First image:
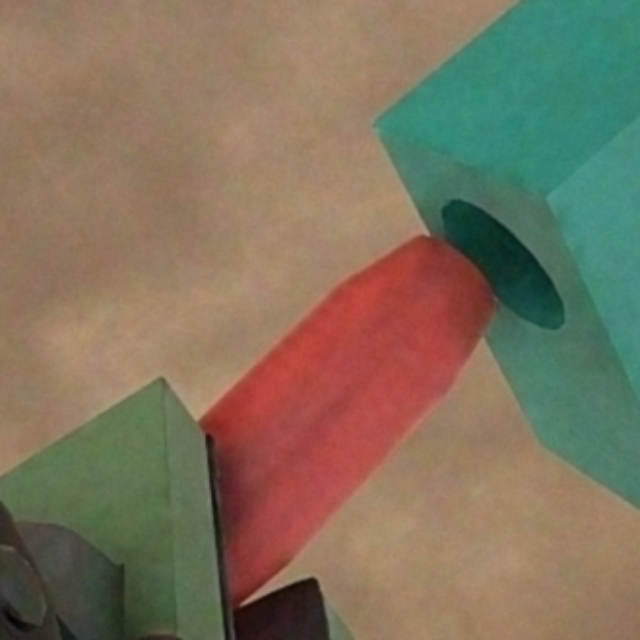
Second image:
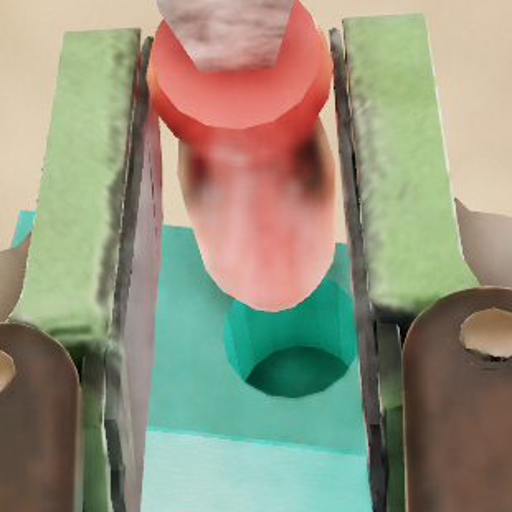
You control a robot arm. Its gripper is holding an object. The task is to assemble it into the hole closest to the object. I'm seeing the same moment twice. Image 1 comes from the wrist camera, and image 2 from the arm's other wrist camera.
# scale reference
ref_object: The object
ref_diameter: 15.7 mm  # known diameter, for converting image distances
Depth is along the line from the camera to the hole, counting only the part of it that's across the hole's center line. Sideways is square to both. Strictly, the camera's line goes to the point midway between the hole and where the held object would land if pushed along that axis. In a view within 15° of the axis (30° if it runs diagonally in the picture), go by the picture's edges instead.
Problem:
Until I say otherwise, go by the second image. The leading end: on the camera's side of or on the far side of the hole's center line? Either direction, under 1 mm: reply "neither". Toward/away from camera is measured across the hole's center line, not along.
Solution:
far side
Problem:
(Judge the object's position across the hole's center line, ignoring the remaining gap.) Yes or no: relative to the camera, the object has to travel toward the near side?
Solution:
Yes
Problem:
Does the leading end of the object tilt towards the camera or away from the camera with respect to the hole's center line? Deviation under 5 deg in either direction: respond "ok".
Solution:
away
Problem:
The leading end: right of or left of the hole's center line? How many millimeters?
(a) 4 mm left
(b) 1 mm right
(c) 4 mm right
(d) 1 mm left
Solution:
d
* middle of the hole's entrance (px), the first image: (501, 264)
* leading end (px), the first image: (450, 277)
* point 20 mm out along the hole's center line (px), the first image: (355, 392)
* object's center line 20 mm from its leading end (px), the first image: (326, 405)
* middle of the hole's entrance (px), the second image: (291, 332)
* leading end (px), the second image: (272, 264)
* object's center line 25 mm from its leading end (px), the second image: (260, 198)
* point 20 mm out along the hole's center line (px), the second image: (282, 260)
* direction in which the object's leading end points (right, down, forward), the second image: [0.03, 0.37, 0.93]
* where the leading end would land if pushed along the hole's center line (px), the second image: (273, 272)
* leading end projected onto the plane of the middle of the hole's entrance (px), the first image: (466, 264)
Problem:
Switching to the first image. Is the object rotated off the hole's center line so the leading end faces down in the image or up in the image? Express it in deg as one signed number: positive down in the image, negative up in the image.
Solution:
-4
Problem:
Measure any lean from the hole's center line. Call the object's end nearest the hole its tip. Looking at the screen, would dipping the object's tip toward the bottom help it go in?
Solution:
Yes
